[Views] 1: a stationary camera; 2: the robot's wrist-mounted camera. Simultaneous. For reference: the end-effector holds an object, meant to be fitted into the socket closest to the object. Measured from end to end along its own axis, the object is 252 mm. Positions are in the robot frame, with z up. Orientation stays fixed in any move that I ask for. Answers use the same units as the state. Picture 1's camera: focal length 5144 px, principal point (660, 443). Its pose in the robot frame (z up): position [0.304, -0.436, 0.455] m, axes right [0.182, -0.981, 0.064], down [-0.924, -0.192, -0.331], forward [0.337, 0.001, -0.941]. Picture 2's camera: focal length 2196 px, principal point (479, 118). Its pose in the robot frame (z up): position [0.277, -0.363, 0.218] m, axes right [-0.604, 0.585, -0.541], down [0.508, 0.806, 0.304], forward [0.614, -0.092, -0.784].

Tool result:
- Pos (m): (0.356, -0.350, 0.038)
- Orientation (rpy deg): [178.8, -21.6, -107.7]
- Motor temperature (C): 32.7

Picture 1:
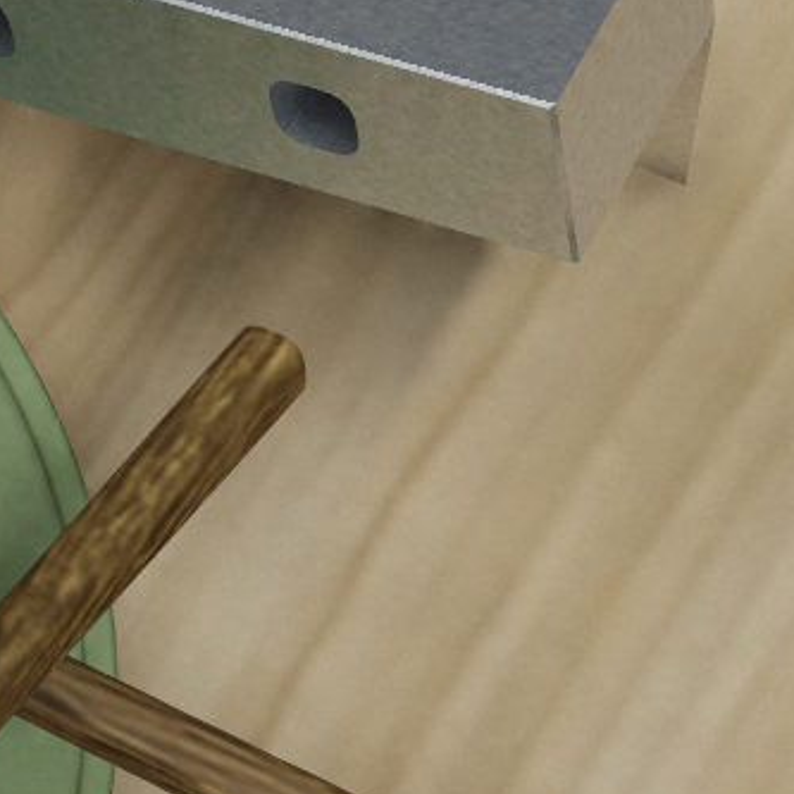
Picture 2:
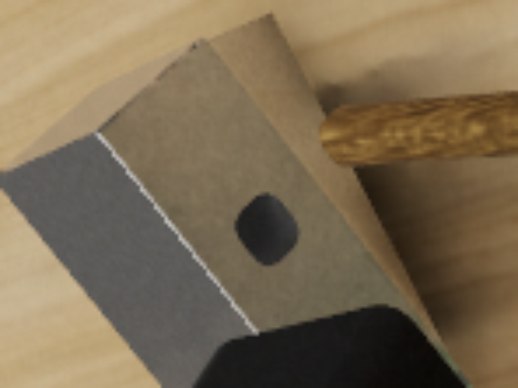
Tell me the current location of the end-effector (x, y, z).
(0.356, -0.350, 0.038)
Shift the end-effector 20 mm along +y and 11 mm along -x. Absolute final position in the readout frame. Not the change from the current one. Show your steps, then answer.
Now at (0.356, -0.350, 0.038)
Move by (-0.011, 0.020, 0.000)
x: 0.356 - 0.011 = 0.345
y: -0.350 + 0.020 = -0.330
z: 0.038 + 0.000 = 0.038
Final answer: (0.345, -0.330, 0.038)
